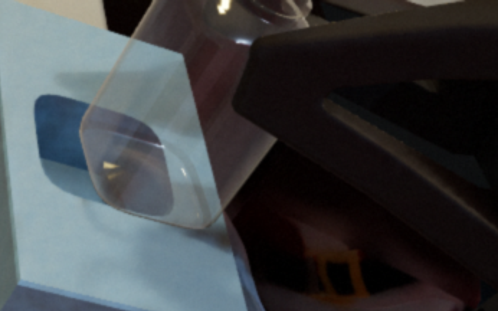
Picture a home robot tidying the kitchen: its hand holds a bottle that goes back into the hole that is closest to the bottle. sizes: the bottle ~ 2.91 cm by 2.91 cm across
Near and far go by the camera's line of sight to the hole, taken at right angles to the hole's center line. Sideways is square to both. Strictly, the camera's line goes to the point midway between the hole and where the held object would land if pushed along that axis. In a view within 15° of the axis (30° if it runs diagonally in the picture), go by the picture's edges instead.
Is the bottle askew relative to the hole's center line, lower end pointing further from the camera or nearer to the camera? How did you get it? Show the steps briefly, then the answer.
If it were straight, the bottle would be seen about 56° from end-on
It's seen about 59° from end-on
Its back end leans 59 - 56 = 3° further from the camera, so its lower end points nearer to the camera
=> nearer

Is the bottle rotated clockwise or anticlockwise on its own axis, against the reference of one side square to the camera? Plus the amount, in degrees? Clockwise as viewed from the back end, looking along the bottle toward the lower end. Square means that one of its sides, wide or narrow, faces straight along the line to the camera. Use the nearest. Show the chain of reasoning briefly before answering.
Across its lower end, its midline runs from (82, 164) to (196, 195)
Square to the camera, that would run from (85, 143) to (196, 217)
So it's rolled about 32° anticlockwise
=> 32 deg anticlockwise

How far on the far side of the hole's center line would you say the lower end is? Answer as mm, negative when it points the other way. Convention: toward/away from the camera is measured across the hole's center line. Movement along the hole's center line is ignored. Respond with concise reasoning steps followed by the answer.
Lower end at (140, 180), hole at (103, 154)
Gap along the axis ≈ 1.3 mm
Pushed straight in, it lands at (137, 184)
Its miss has a component of 6.8 px nearer to the camera
Scale that way ≈ 2.76 px/mm
Offset = 6.8 / 2.76 = 2.5 mm
=> -2.5

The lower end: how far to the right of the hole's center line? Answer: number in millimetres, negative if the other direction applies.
9.5

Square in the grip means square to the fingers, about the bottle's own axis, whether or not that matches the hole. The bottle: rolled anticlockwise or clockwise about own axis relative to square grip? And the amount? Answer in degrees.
3 deg anticlockwise

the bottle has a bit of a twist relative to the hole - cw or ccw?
ccw

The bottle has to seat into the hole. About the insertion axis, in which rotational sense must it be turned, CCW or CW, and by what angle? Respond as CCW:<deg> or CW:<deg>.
CW:2

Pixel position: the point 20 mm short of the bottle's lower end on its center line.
(190, 106)

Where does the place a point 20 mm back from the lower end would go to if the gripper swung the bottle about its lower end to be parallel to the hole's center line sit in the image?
(189, 109)
